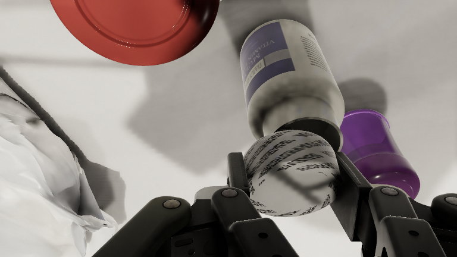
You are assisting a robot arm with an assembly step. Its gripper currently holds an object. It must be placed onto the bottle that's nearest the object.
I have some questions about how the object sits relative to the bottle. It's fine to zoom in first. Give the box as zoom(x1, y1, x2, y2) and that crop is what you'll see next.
zoom(190, 60, 370, 240)
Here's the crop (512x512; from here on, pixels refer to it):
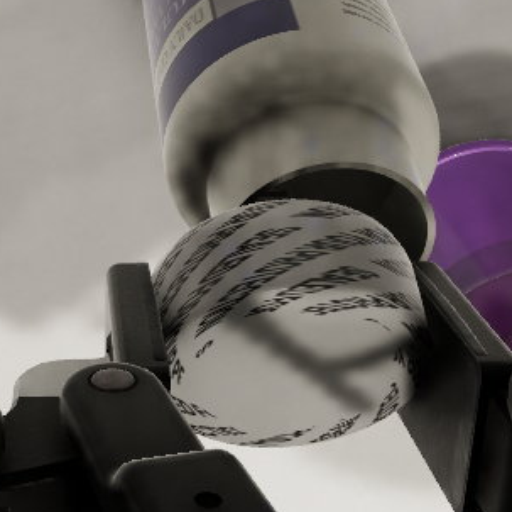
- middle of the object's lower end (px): [276, 285]
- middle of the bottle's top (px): [326, 246]
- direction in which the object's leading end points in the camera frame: [-0.03, -0.72, 0.69]
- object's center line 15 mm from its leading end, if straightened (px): [293, 362]
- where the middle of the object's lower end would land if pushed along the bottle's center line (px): [269, 256]
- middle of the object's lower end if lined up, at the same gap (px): [335, 276]
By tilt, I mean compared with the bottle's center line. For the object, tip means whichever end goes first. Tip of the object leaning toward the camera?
Yes
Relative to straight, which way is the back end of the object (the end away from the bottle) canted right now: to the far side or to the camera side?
Far side
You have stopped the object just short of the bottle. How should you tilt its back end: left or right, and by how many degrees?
Right, 3°
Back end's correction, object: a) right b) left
a
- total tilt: 6°
